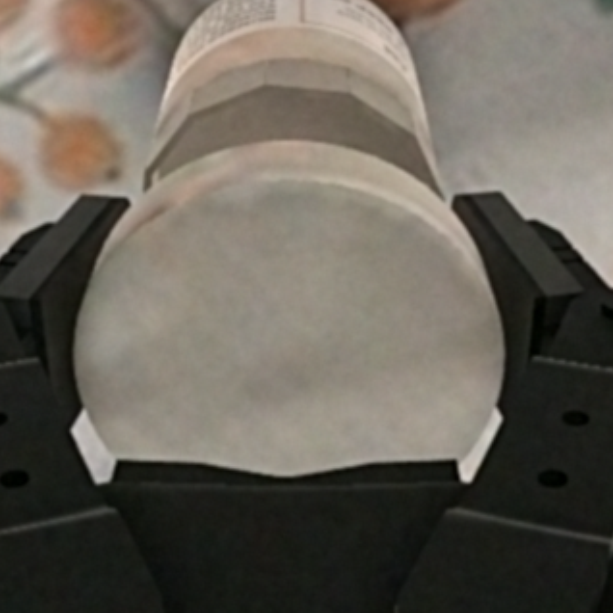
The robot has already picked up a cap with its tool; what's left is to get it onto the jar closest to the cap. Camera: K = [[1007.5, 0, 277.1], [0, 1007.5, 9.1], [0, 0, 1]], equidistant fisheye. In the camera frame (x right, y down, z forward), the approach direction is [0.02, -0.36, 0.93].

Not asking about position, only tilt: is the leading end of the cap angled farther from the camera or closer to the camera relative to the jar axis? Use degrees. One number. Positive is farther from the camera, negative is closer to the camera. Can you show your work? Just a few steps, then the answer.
Leading end at [289, 329]
10 mm back along its center line: [288, 367]
If it were straight, that would be at [288, 377]
The difference has a component of 9.2 px closer to the camera
At about 5.74 px/mm, that's 9.2 / 5.74 = 1.6 mm
Its rear end leans asin(1.6 / 10) = 9° that way, so its leading end points farther from the camera
=> 9
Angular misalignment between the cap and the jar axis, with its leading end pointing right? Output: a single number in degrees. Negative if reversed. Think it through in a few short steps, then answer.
Leading end at [289, 329]
10 mm back along its center line: [288, 367]
If it were straight, that would be at [288, 377]
The difference has a component of 0.0 px left
At about 7.88 px/mm, that's 0.0 / 7.88 = 0.0 mm
Its rear end leans asin(0.0 / 10) = 0° that way
=> 0
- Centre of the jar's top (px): [290, 221]
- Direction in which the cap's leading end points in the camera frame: [0.02, -0.21, 0.98]
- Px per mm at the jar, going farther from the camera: 5.2
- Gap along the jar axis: 27.1 mm
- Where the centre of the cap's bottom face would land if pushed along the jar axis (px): [291, 220]
